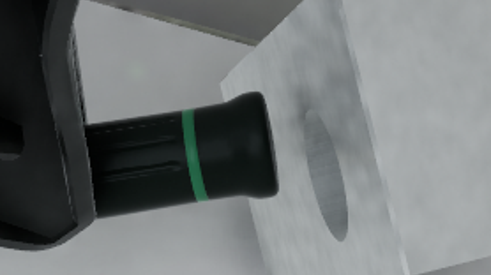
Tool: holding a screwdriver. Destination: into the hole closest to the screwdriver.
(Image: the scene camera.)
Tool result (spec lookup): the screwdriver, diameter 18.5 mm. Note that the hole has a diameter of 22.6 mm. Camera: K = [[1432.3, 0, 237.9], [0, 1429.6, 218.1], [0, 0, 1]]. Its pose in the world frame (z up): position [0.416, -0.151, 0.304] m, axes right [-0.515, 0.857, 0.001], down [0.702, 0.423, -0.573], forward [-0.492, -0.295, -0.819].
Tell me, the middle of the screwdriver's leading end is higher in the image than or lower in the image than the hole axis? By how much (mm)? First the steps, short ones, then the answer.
Leading end at (273, 142), hole at (325, 175)
Gap along the axis ≈ 5.6 mm
Pushed straight in, it lands at (304, 135)
Its miss has a component of 44.0 px up in the image
Scale that way ≈ 5.91 px/mm
Offset = 44.0 / 5.91 = 7.4 mm
So: higher, 7.4 mm
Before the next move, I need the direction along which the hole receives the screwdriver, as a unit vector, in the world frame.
[-0.74, 0.67, 0.00]
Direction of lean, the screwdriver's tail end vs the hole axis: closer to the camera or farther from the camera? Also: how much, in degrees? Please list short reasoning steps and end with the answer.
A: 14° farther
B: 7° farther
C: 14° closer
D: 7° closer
If it were straight, the screwdriver would be seen about 78° from end-on
It's seen about 92° from end-on
Its tail end leans 92 - 78 = 14° farther from the camera, so its leading end points closer to the camera
So: A
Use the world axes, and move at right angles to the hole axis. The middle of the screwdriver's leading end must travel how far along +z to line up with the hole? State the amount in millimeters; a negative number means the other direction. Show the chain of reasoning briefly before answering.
Move down in the image ≈ 7.5 mm, along [0.55, 0.60, -0.58]
Move farther from the camera ≈ -8.2 mm, along [-0.39, -0.43, -0.81]
z: 7.5 × -0.58 + -8.2 × -0.81 = 2.3 mm
So: 2.3
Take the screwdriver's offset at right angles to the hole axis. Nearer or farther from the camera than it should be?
farther
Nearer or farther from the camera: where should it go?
nearer
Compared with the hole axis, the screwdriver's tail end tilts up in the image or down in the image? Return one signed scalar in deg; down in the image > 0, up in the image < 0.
-4
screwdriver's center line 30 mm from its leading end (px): (101, 170)
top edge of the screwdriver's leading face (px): (265, 89)
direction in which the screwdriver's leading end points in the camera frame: [0.99, -0.15, -0.07]
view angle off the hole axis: 77°
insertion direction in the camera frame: [0.96, -0.23, 0.16]
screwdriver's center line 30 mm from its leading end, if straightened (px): (102, 183)
